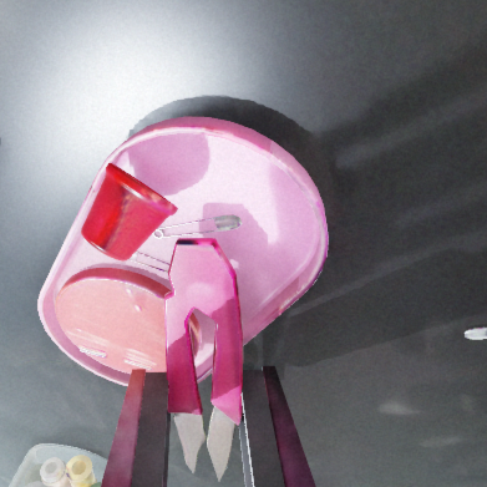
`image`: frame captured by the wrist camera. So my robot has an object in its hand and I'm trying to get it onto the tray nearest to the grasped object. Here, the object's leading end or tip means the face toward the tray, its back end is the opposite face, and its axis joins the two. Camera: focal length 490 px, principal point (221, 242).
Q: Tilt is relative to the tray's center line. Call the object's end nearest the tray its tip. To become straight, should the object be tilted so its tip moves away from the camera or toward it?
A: It should be tilted so its tip moves toward the camera.
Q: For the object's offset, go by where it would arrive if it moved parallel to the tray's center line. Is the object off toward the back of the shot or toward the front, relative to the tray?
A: Toward the back
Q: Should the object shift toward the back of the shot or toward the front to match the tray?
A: Toward the front
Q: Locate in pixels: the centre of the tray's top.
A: (159, 293)
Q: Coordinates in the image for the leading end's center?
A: (206, 372)
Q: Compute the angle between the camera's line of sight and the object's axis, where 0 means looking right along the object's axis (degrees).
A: 45°
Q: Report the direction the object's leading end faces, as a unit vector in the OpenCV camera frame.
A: [0.18, -0.47, 0.87]
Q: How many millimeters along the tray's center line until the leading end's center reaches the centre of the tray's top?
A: 11.8 mm
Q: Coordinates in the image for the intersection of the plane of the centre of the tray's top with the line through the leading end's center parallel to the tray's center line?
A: (215, 342)
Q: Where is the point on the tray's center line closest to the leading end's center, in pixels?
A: (147, 322)
